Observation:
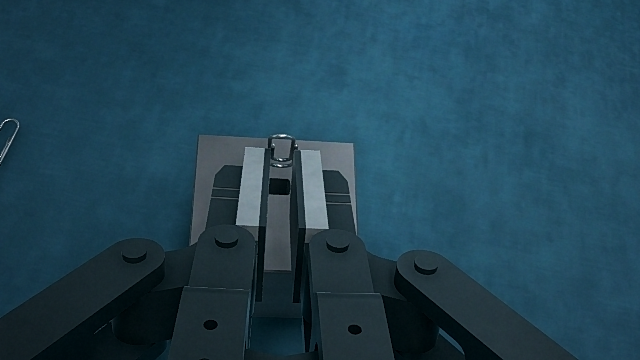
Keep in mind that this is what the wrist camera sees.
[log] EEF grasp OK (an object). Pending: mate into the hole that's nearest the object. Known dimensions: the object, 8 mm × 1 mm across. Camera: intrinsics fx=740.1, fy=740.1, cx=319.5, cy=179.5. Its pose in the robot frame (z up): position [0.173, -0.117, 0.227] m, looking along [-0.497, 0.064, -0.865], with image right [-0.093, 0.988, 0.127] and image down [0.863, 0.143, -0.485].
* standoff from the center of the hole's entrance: 21.8 mm
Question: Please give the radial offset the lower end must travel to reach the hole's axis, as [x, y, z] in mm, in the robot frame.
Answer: [-5.2, -2.1, 0.0]
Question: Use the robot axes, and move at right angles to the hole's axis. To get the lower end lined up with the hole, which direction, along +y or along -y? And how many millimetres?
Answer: -y, 2.1 mm
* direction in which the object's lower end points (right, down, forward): [-0.08, 0.25, 0.96]
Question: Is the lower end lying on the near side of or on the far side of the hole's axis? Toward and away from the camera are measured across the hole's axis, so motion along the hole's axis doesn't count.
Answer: near side
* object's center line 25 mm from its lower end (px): [283, 139]
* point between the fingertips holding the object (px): [280, 193]
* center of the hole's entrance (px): [270, 186]
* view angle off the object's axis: 16°
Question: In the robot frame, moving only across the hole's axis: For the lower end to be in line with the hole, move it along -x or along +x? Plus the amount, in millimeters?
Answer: -x, 5.2 mm
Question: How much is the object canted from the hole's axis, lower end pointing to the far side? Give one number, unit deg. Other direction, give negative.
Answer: +15
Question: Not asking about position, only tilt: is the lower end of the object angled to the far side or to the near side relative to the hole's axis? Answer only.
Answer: far side
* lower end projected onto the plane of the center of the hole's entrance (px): [274, 201]
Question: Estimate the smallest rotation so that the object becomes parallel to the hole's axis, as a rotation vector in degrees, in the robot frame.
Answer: [-1, -15, 0]
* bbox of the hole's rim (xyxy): [249, 176, 290, 195]
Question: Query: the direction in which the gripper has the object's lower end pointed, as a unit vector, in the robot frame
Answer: [-0.25, 0.02, -0.97]
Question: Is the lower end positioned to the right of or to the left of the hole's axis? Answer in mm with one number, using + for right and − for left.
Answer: +2.1
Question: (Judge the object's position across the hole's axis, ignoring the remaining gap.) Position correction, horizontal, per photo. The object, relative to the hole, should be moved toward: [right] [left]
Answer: Left
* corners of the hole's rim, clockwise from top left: [249, 176], [290, 179], [290, 195], [249, 193]
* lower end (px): [280, 166]
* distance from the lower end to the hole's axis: 5.6 mm
